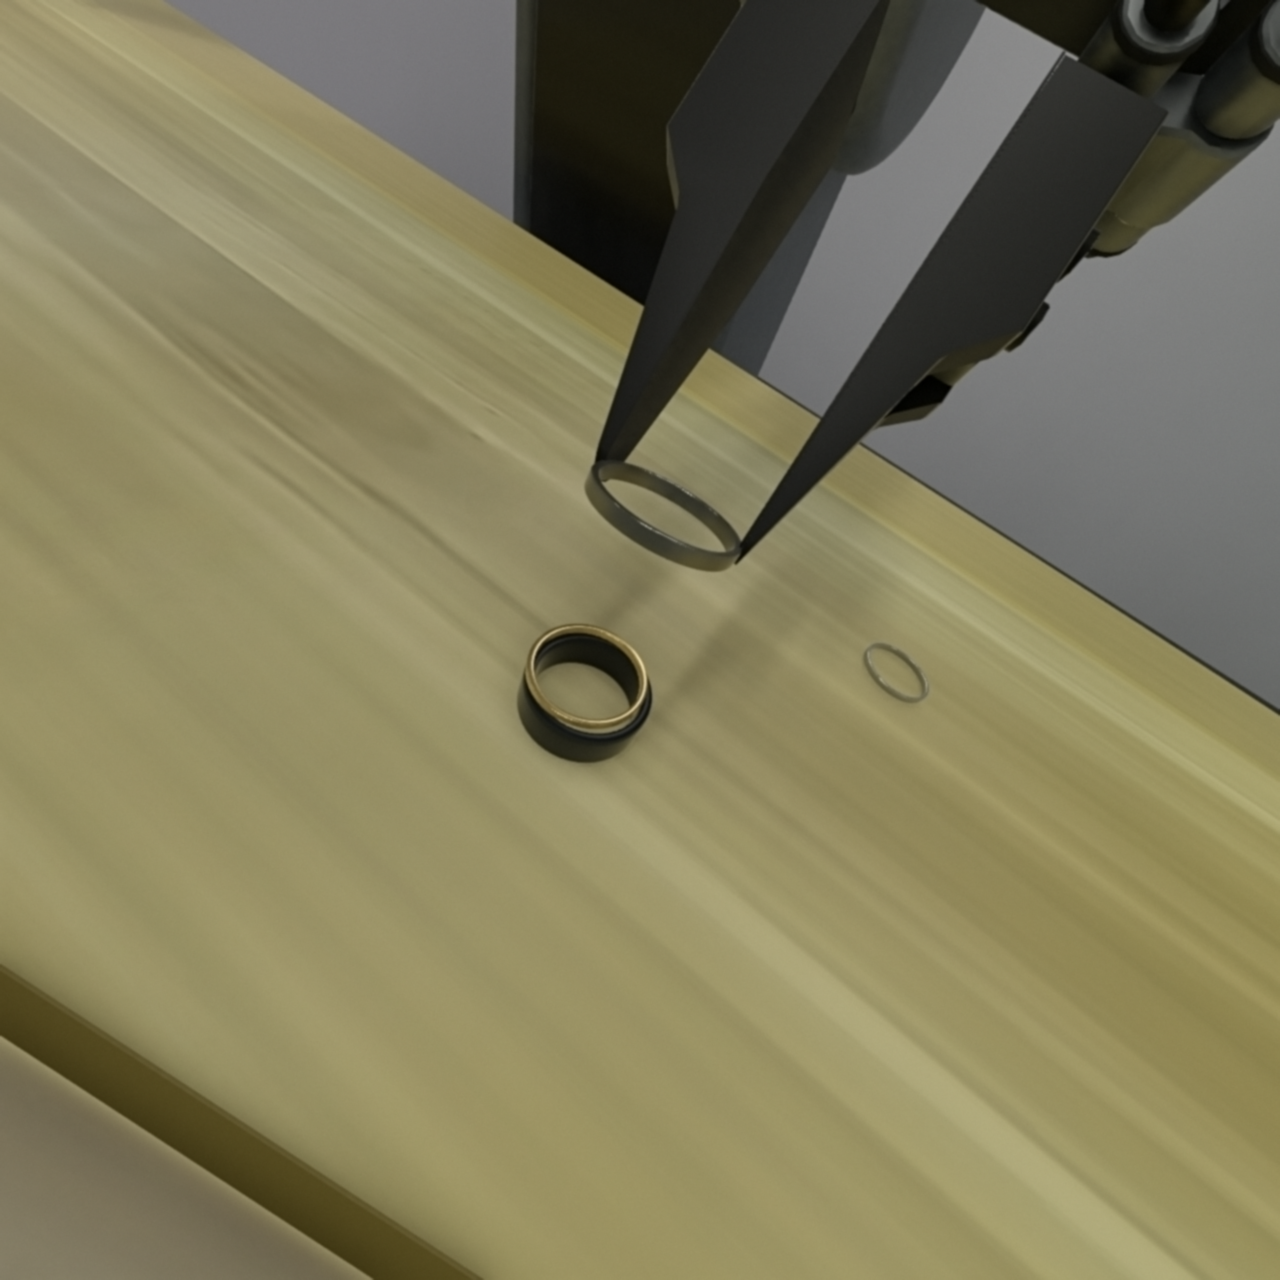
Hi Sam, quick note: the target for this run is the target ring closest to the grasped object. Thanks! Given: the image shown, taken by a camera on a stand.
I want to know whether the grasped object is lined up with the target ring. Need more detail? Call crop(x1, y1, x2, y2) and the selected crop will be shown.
crop(460, 450, 880, 870)
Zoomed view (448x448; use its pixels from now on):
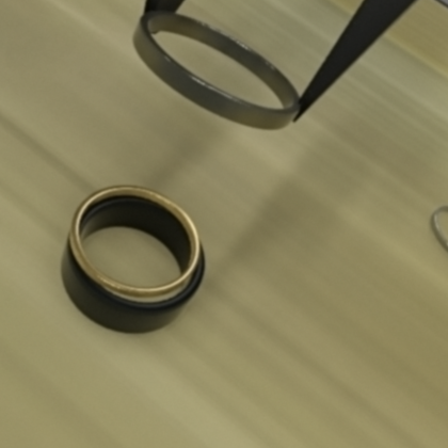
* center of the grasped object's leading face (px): (214, 76)
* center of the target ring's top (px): (138, 234)
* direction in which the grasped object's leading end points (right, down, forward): [-0.45, 0.72, 0.53]
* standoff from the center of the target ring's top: 32 mm
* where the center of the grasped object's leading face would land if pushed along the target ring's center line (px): (140, 234)

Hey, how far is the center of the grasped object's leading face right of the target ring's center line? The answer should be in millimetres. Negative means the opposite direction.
0

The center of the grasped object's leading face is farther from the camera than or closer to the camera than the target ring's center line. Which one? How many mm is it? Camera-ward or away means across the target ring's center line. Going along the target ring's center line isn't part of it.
0 mm

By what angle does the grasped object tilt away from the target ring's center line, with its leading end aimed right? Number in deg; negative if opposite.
-4

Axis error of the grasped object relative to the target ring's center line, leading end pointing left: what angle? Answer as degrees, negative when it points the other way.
4

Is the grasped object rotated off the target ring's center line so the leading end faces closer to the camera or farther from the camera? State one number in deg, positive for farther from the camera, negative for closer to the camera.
-13
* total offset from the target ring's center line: 0 mm
